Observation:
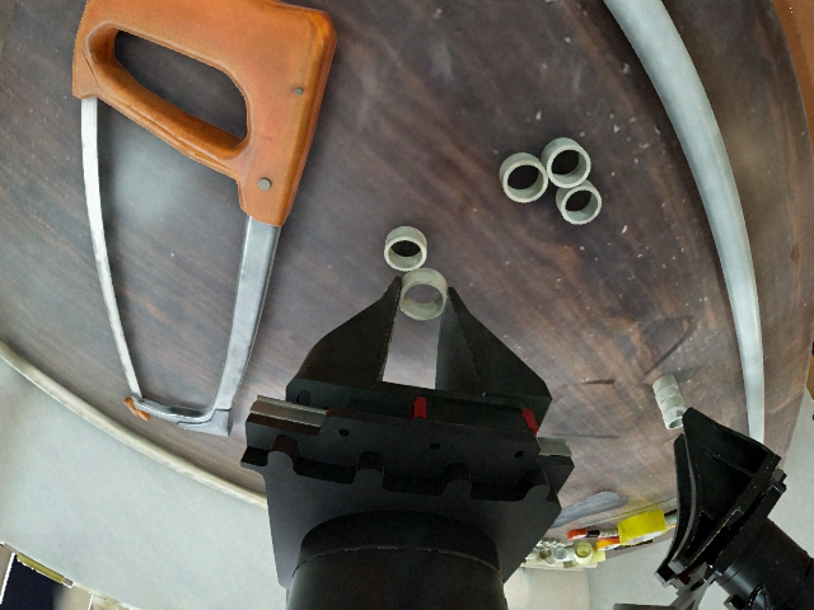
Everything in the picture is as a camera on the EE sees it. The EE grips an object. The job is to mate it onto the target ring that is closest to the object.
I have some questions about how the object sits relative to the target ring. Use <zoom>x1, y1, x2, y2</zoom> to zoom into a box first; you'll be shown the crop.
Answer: <zoom>340, 210, 480, 350</zoom>
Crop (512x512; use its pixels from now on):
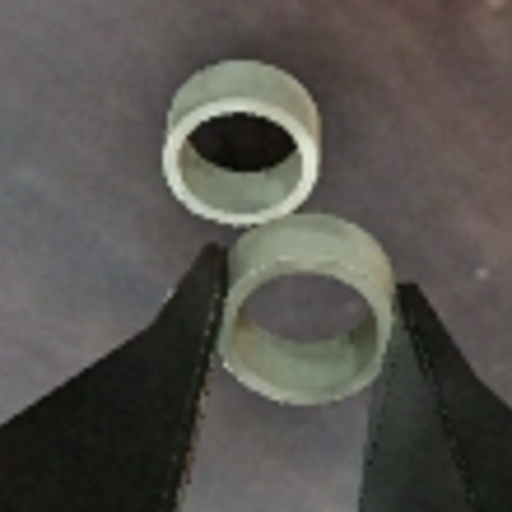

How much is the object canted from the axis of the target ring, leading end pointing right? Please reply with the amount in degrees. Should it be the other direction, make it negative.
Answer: +0.7

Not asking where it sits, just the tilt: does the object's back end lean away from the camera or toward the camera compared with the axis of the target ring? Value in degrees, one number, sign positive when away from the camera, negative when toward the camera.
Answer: -6.9

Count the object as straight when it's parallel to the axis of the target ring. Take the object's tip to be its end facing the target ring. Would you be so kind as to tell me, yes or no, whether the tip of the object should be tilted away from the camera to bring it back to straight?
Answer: No

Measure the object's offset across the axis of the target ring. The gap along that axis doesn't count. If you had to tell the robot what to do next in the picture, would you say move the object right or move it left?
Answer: I'd say move it left.

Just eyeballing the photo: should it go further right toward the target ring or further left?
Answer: It should go further left.
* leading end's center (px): [307, 286]
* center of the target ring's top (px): [240, 164]
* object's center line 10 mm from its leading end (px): [305, 333]
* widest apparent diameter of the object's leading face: 173 px
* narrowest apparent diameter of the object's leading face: 144 px
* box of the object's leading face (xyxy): [220, 211, 393, 355]
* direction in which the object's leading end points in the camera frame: [0.05, -0.59, 0.81]
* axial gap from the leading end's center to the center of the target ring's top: 25.1 mm
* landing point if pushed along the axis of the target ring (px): [309, 166]
